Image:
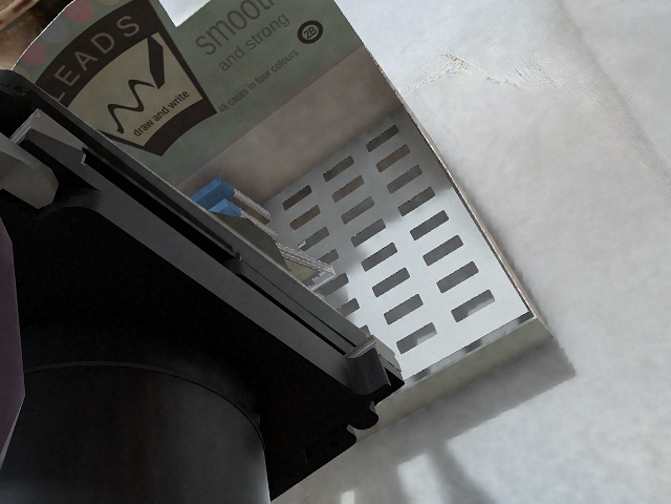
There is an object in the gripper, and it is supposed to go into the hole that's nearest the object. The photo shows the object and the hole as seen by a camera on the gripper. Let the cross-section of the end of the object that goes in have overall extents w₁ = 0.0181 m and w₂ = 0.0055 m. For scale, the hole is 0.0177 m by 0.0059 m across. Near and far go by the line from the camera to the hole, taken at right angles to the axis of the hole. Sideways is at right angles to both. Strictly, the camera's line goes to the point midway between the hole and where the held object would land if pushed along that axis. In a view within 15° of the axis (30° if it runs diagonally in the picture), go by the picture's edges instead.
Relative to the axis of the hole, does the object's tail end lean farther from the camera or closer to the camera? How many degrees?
closer, 5 deg

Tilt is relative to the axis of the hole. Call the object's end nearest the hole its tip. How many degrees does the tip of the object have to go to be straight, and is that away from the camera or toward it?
5°, toward the camera

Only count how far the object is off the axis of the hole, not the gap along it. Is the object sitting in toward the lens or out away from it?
out

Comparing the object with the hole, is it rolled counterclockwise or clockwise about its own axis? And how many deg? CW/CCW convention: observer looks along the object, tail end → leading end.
clockwise, 2 deg

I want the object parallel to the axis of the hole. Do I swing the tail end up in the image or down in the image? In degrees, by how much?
up, 6 deg

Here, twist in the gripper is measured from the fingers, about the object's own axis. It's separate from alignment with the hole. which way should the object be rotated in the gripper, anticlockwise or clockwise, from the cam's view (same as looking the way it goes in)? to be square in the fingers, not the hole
anticlockwise

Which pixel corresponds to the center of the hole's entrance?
(331, 286)

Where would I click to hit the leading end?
(319, 280)

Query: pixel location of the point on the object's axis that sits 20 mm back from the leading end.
(295, 272)

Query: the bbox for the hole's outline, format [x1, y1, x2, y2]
[314, 271, 349, 302]

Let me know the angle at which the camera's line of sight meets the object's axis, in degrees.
33 deg

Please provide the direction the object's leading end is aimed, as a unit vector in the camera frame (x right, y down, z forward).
[0.49, 0.23, 0.84]

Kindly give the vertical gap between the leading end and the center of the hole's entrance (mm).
5.2 mm

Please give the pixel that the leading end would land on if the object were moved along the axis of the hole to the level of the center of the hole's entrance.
(325, 284)

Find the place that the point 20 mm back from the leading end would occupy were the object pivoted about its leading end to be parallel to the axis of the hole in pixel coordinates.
(295, 265)
